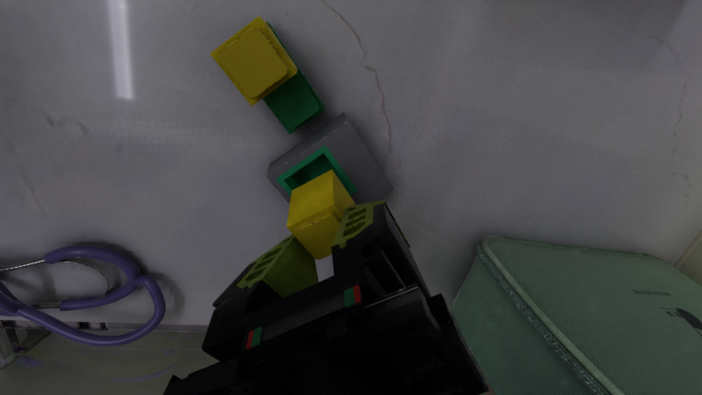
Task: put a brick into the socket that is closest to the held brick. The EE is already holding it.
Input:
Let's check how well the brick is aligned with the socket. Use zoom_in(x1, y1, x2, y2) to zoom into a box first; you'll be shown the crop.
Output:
zoom_in(240, 150, 370, 280)
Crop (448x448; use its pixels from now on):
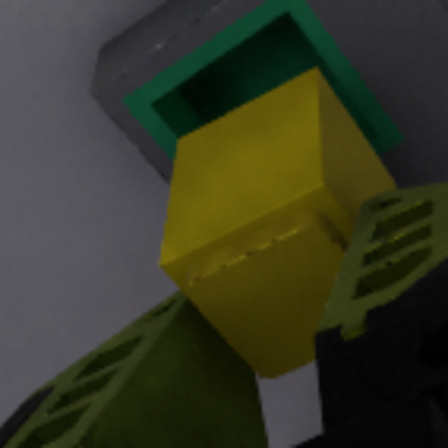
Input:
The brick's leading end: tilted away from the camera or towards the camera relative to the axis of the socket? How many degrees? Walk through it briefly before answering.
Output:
If it were straight, the brick would be seen about 26° from end-on
It's seen about 34° from end-on
Its rear end leans 34 - 26 = 8° away from the camera, so its leading end points towards the camera
Answer: 8° towards
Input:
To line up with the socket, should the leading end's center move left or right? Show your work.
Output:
Leading end at [288, 161], socket at [267, 120]
Gap along the axis ≈ 20.3 mm
Pushed straight in, it lands at [282, 121]
Its miss has a component of 14.5 px right
Scale that way ≈ 4.61 px/mm
Offset = 14.5 / 4.61 = 3.1 mm
Answer: left
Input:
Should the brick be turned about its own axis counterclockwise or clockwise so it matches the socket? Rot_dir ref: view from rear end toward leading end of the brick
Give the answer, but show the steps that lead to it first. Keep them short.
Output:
Across its leading end, its midline runs from [222, 195] to [357, 126]
Matched to the socket, that would run from [224, 198] to [355, 123]
So it's rolled about 3° clockwise
Answer: counterclockwise
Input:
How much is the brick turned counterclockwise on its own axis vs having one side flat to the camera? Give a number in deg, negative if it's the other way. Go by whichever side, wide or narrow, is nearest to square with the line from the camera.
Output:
31
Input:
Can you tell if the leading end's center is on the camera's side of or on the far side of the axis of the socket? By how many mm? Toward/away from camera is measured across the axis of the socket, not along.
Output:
0.7 mm to the far side
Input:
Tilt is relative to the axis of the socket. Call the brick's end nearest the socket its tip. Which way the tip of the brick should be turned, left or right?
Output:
It should be turned to the left.
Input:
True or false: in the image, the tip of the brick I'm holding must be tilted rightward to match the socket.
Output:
False
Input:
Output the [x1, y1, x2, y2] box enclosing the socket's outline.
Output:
[149, 10, 379, 221]
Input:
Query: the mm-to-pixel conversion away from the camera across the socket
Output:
4.2
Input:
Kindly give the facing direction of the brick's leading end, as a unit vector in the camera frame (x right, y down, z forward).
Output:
[-0.08, -0.56, 0.82]
